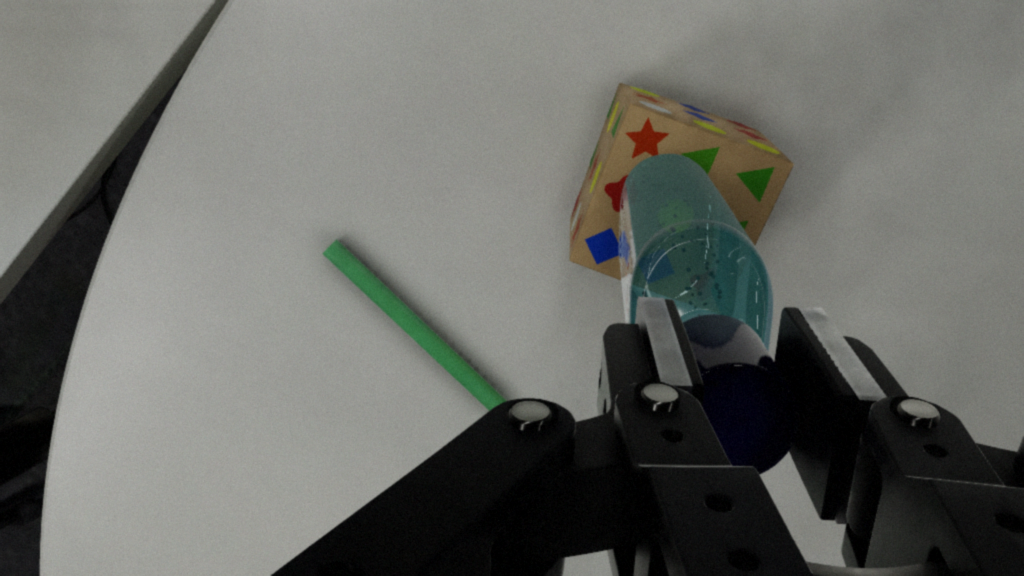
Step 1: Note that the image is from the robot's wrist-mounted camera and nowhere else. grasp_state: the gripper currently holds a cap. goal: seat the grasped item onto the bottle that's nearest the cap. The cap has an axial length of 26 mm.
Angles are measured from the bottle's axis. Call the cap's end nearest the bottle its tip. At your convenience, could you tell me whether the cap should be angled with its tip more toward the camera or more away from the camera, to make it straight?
Toward
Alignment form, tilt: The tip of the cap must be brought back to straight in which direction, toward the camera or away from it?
The tip must be brought back 2° toward the camera.
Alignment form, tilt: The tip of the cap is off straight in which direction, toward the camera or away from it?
The tip is off straight by 2° away from the camera.
